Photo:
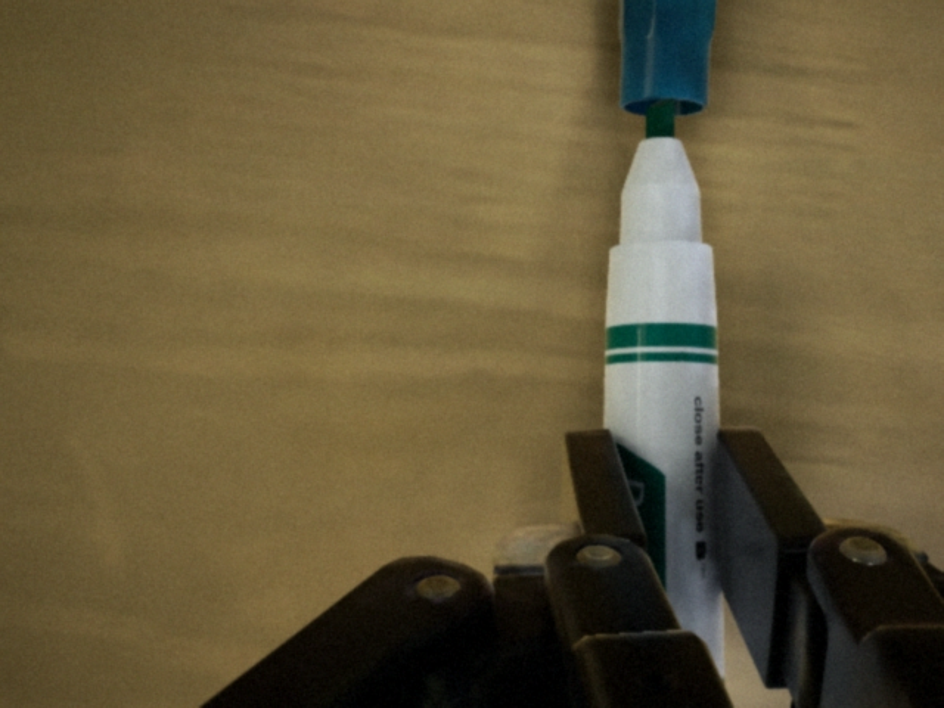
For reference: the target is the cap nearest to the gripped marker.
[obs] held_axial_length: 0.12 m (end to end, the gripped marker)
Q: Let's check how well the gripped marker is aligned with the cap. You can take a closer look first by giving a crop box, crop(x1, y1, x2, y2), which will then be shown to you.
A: crop(570, 50, 790, 270)
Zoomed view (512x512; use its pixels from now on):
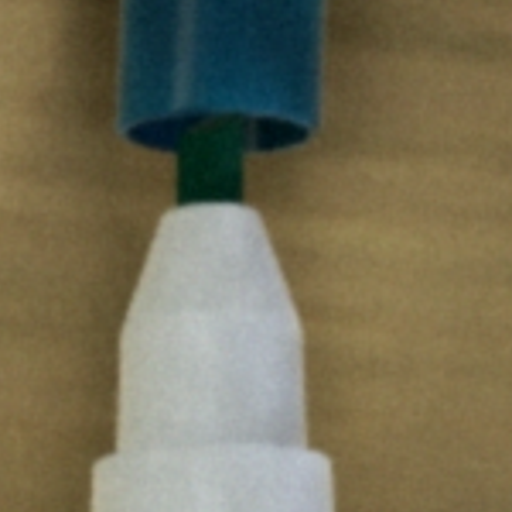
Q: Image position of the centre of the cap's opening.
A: [217, 134]
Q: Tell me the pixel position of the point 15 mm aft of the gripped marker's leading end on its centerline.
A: [216, 327]
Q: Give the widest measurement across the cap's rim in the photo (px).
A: 183
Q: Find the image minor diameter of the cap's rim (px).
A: 41
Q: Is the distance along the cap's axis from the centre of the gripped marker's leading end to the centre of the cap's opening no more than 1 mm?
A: Yes
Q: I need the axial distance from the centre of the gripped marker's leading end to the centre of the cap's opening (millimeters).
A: 0.5
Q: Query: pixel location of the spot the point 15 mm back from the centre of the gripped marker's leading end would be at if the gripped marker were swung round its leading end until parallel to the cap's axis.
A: [207, 330]
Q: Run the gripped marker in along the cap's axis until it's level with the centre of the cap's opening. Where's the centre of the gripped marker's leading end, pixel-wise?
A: [215, 101]
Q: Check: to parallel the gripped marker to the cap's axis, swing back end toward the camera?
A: No
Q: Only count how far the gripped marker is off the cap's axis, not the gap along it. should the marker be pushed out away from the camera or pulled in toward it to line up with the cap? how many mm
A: pushed out away from the camera, 9.9 mm
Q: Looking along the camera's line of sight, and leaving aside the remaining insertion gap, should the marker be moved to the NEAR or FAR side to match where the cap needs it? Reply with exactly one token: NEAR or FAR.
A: FAR
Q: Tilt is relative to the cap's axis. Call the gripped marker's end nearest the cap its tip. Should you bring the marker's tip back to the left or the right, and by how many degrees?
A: The right, 2.2°
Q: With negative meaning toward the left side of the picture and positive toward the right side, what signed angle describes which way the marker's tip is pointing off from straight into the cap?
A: -2.2°
